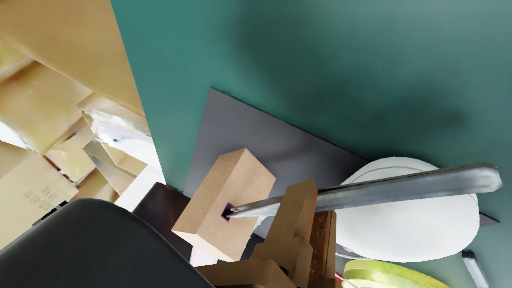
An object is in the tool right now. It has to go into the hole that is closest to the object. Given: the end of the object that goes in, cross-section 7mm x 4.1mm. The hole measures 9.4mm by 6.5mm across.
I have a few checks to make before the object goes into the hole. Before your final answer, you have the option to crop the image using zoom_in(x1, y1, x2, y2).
zoom_in(180, 150, 280, 250)
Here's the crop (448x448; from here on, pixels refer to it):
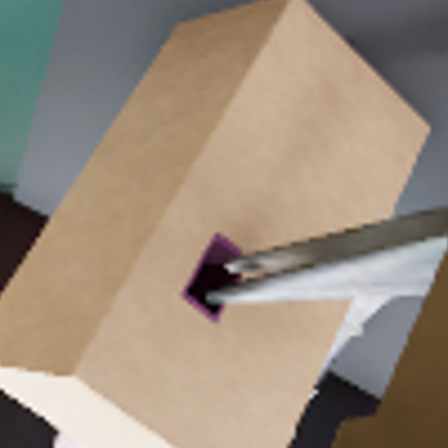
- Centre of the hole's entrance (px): [216, 276]
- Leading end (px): [218, 280]
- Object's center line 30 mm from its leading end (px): [364, 259]
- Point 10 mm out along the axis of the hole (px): [257, 277]
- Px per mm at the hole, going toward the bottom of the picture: 7.0
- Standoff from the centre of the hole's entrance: 0.5 mm
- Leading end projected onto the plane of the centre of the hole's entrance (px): [216, 280]

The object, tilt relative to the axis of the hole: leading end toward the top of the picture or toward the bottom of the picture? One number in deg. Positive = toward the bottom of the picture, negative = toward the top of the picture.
6

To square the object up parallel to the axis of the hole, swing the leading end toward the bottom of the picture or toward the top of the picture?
Up

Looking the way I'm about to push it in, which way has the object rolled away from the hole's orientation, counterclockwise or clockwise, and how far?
Clockwise, 11°.

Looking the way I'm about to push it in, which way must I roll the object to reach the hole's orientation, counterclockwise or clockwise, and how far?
Counterclockwise, 11°.

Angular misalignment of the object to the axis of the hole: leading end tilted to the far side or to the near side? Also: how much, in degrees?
Near side, 4°

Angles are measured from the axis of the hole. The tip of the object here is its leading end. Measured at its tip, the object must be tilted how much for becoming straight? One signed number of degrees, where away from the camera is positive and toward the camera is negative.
+4°
